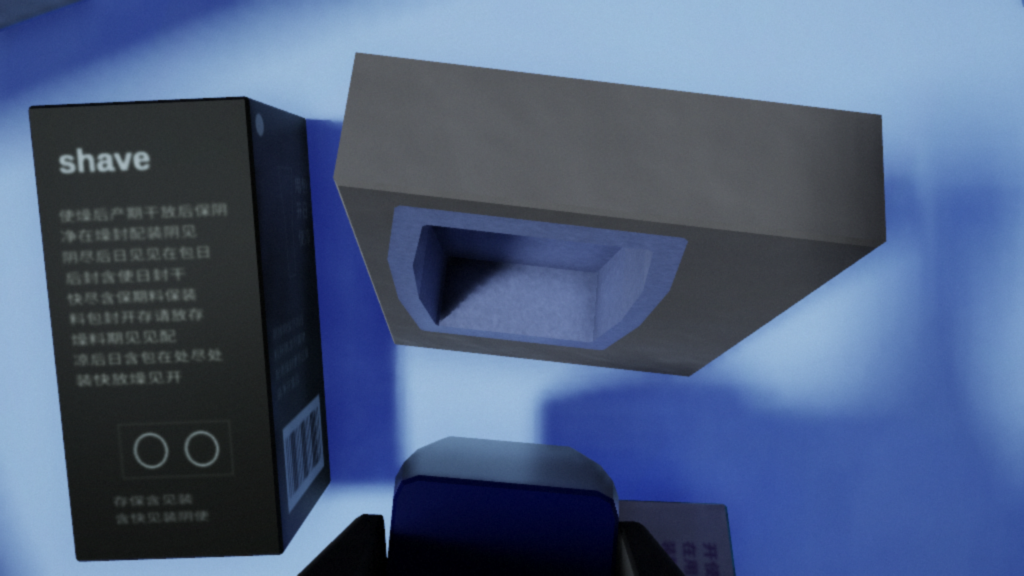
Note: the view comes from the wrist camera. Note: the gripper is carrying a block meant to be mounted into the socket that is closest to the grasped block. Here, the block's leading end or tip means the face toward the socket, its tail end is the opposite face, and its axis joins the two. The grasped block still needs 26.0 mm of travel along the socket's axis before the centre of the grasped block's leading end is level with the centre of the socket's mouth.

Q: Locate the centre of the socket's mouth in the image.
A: (523, 295)
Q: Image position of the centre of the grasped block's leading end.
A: (509, 457)
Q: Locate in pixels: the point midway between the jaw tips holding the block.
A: (499, 555)
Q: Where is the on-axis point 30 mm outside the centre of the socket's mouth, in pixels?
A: (504, 485)
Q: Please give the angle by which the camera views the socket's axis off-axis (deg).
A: 74
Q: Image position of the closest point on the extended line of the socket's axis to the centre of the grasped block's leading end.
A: (507, 458)
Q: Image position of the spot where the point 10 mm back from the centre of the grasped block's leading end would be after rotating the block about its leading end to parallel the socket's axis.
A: (502, 527)
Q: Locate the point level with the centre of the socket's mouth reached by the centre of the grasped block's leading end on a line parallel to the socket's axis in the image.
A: (525, 291)
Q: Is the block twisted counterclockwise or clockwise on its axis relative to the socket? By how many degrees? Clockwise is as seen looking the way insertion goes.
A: 2 deg counterclockwise
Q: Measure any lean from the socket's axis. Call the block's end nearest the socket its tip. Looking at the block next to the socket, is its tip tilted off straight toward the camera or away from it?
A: Its tip is tilted off toward the camera.
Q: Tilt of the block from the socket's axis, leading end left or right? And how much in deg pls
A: 1 deg left
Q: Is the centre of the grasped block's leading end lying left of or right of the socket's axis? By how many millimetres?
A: 0 mm
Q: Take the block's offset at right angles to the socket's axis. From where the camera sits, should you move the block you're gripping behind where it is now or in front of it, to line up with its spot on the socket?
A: Behind
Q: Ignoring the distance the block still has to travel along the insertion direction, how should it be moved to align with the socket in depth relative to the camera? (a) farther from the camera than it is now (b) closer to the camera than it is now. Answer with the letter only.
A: a
